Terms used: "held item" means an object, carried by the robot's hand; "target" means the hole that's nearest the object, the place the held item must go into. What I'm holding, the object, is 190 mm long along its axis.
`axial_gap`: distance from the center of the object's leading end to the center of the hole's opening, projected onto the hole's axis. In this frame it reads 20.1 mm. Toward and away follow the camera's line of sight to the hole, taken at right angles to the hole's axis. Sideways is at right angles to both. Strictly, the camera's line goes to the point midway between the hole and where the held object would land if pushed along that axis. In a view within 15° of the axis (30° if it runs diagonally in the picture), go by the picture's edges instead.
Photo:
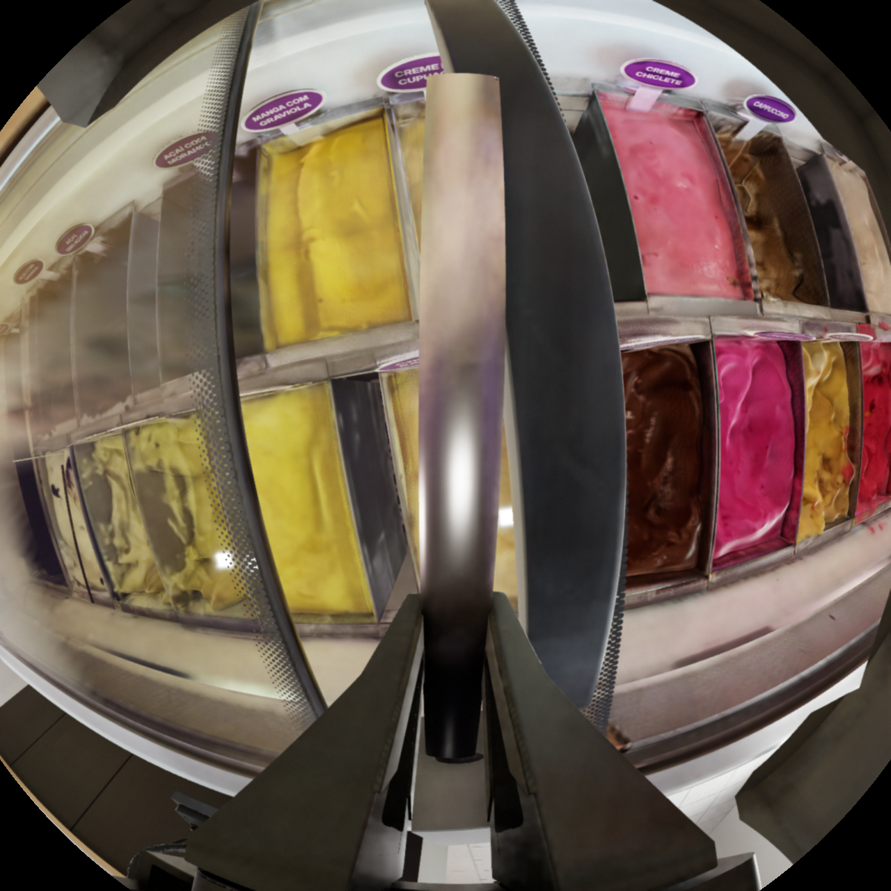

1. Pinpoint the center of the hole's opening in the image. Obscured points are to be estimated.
(458, 757)

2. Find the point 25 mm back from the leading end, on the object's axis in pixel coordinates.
(452, 713)

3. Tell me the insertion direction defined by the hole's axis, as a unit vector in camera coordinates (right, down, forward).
[0.16, 0.90, 0.40]

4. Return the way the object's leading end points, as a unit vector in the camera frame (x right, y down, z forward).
[-0.01, 0.98, 0.21]

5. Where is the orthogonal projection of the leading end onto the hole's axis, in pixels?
(450, 741)

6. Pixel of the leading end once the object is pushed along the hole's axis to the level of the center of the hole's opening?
(458, 770)

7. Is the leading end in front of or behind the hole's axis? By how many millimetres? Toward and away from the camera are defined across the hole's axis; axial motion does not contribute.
5 mm in front

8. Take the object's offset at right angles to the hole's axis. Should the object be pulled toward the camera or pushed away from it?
pushed

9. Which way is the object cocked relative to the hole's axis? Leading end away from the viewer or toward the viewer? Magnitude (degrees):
7° toward

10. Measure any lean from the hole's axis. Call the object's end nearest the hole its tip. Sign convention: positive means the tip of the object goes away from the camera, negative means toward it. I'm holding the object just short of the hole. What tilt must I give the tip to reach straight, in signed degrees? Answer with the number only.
7

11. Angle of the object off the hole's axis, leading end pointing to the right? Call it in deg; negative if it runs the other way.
-14

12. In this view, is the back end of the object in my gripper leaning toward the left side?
No

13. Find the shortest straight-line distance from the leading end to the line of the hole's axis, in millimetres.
5
